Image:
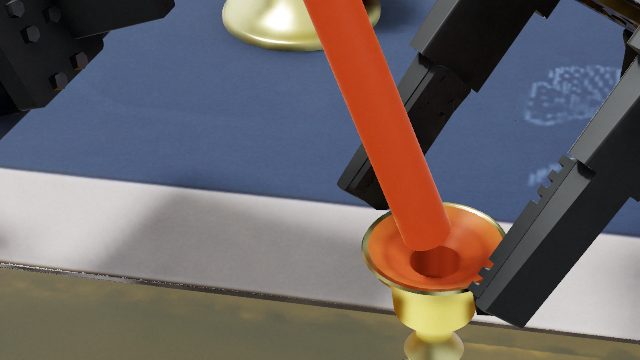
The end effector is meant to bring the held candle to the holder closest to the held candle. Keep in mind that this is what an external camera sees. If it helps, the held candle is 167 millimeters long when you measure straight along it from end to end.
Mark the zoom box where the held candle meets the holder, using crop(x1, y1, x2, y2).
crop(280, 60, 580, 360)
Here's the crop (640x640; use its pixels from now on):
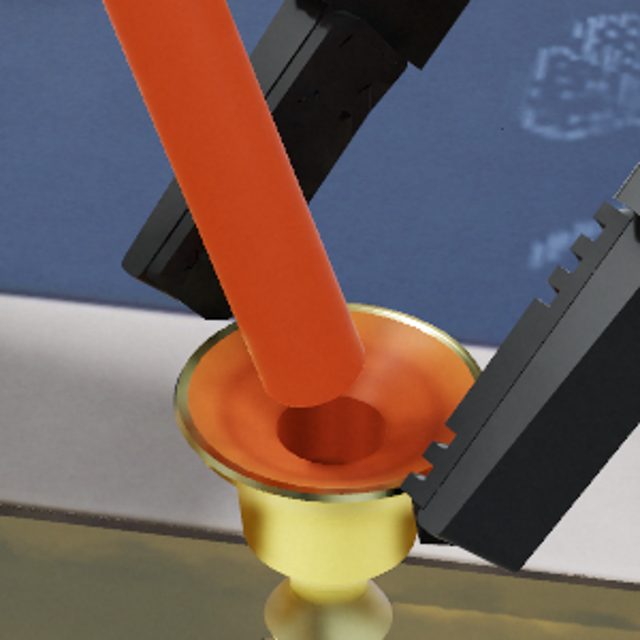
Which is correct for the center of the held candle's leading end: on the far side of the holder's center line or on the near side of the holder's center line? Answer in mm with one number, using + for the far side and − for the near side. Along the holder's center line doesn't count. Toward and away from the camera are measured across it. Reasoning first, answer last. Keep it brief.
Bottom at x=317, y=376, holder at x=332, y=393
Gap along the axis ≈ 5.0 mm
Pushed straight in, it lands at x=317, y=413
Its miss has a component of 19.7 px to the near side
Scale that way ≈ 5.64 px/mm
Offset = 19.7 / 5.64 = 3.5 mm
Answer: -3.5
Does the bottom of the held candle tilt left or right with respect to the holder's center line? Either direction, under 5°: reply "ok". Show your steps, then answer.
Bottom at x=317, y=376
30 mm back along its center line: x=225, y=151
If it were straight, that would be at x=321, y=144
The difference has a component of 95.6 px left
At about 9.77 px/mm, that's 95.6 / 9.77 = 9.8 mm
Its upper end leans asin(9.8 / 30) = 19° that way, so its bottom points right
Answer: right
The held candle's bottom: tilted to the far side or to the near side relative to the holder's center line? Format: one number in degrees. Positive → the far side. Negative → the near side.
-2
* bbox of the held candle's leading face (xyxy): [267, 343, 368, 411]
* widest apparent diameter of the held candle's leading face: 107 px
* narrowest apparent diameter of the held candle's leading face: 59 px
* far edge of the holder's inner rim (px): x=333, y=311
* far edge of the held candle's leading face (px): x=318, y=345
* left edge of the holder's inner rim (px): x=193, y=390
